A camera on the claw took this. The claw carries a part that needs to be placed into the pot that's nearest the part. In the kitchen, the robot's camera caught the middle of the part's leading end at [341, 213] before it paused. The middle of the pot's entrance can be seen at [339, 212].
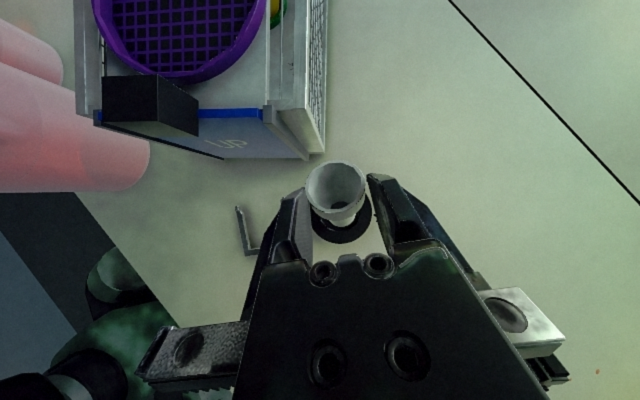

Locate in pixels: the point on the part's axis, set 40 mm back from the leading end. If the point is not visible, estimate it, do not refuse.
[335, 188]
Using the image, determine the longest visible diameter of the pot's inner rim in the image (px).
39 px
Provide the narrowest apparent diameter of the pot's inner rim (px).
39 px
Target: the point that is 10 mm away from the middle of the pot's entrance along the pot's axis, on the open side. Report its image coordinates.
[339, 213]
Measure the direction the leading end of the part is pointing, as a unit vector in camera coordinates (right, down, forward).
[0.18, 0.42, 0.89]
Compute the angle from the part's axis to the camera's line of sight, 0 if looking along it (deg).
21.5°
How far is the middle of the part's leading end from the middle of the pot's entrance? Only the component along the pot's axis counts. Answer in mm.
Unclear from nearly end-on: roughly 4 to 21 mm. A look from the side would settle it.
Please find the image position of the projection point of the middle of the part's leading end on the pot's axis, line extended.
[339, 213]
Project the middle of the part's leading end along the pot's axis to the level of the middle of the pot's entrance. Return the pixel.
[341, 212]
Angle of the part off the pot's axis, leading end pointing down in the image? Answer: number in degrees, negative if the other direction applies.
26.6
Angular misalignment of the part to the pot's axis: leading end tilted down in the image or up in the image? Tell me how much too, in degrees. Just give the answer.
down, 26.6°
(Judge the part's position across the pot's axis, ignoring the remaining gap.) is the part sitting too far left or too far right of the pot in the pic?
too far right
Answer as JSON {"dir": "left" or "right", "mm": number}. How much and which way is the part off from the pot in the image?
{"dir": "right", "mm": 2}
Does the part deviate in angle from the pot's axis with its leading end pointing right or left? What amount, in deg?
right, 5.2°
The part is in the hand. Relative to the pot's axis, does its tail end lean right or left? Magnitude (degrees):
left, 5.2°
